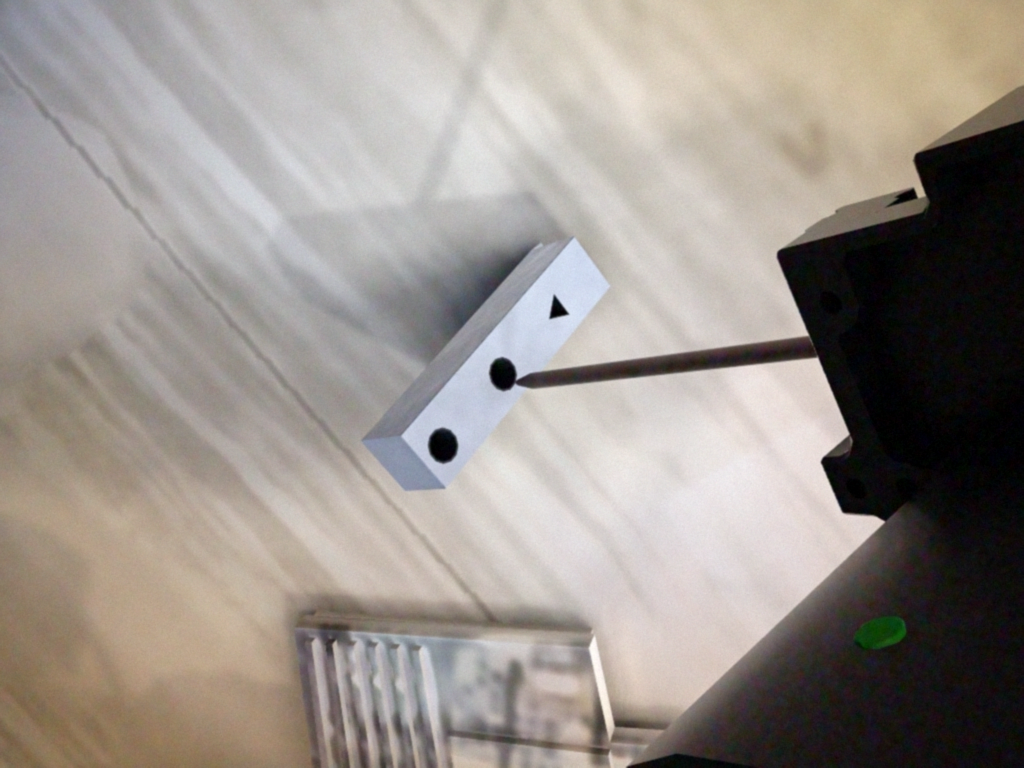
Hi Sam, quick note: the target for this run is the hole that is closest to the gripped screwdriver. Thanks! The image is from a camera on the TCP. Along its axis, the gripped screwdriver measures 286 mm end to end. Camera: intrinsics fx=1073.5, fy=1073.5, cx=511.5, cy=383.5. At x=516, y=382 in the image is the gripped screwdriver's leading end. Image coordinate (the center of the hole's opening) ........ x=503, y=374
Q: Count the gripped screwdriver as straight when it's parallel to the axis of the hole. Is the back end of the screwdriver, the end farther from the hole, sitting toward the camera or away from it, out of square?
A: Toward the camera
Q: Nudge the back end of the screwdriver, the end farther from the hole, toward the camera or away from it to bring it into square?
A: Away from it
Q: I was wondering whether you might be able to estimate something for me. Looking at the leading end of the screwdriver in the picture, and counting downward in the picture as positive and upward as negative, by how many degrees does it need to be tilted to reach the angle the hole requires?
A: +2°
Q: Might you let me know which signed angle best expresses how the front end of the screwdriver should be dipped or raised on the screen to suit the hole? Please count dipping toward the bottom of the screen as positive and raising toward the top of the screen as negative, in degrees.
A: +2°
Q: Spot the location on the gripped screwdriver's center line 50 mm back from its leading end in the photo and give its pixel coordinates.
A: x=620, y=370
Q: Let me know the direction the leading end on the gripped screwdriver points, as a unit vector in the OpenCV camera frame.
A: [-0.54, 0.07, 0.84]
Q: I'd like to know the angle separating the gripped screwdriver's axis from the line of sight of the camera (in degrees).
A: 33°
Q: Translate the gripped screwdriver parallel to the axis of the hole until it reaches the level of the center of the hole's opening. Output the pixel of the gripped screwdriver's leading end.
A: x=504, y=385
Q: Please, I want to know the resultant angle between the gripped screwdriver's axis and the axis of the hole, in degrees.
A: 4°
